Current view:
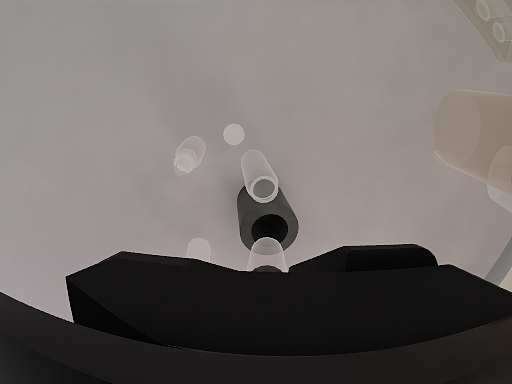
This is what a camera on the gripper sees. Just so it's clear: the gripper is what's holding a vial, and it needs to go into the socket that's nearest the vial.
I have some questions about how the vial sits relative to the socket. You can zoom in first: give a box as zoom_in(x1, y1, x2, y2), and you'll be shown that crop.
zoom_in(170, 180, 320, 330)
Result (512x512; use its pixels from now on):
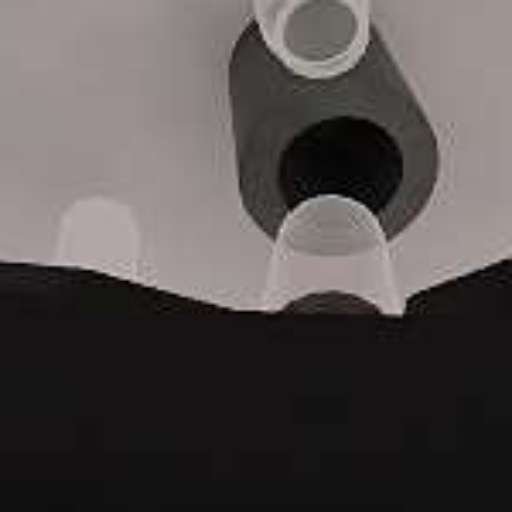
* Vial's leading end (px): (330, 246)
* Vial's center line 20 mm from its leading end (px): (330, 276)
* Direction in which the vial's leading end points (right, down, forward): [0.04, -0.03, 1.00]
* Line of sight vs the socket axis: 31°
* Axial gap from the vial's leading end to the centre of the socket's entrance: 3.5 mm
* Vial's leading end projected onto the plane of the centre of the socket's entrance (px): (328, 236)
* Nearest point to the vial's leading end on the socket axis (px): (343, 183)

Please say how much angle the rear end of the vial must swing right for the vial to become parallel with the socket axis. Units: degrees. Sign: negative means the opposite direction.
3

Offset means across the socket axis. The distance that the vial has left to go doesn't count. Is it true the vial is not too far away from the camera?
No

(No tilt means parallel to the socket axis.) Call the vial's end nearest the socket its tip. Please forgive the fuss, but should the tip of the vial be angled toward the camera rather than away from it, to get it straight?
Yes
